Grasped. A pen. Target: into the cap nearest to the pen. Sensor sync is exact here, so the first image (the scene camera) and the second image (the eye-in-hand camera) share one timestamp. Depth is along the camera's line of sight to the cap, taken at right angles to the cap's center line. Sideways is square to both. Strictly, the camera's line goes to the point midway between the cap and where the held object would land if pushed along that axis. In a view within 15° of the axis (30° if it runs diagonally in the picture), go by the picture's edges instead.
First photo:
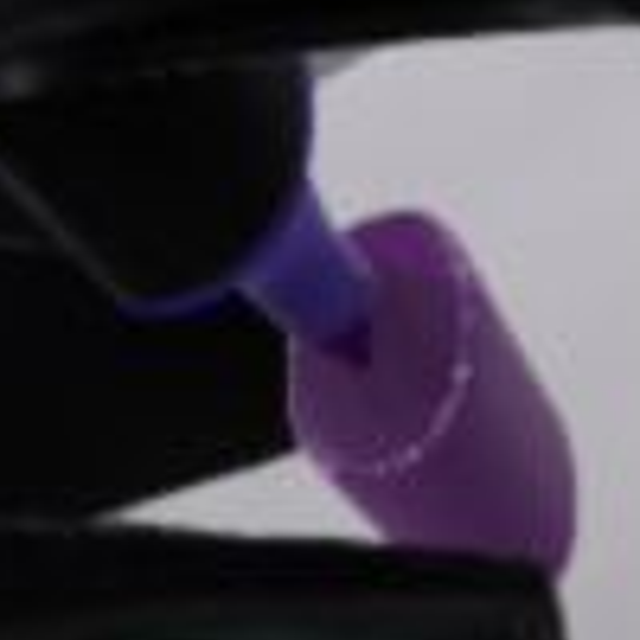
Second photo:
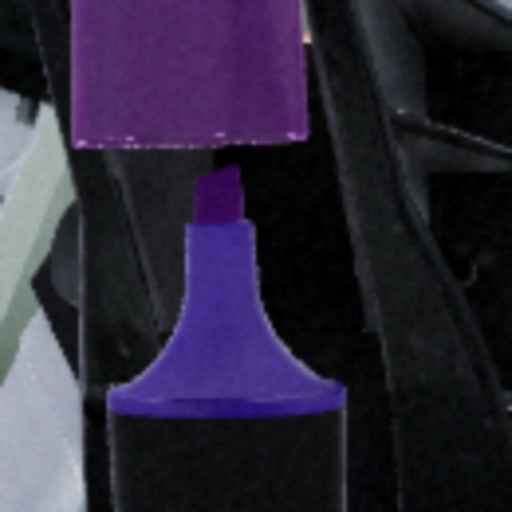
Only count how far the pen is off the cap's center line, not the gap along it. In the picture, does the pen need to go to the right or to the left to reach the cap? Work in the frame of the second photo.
It needs to go to the left.
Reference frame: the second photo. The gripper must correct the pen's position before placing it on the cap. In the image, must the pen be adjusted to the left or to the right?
To the left
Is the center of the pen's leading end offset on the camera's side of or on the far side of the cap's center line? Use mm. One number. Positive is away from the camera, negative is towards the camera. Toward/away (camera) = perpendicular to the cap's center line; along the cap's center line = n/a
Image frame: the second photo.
-0.5
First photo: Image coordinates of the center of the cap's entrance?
(377, 335)
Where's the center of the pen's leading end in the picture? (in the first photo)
(365, 347)
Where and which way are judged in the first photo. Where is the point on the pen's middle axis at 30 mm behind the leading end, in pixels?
(176, 119)
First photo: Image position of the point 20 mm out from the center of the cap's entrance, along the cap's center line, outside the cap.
(272, 191)
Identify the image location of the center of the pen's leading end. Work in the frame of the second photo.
(218, 164)
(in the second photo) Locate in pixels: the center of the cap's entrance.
(190, 141)
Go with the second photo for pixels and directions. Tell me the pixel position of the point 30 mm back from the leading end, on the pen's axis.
(227, 422)
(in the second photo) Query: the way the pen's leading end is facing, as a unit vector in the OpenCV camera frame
[-0.03, -0.99, -0.16]
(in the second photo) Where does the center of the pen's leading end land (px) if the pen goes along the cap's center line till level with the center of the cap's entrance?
(217, 140)
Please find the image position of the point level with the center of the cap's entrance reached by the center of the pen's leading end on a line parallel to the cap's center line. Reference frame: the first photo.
(379, 366)
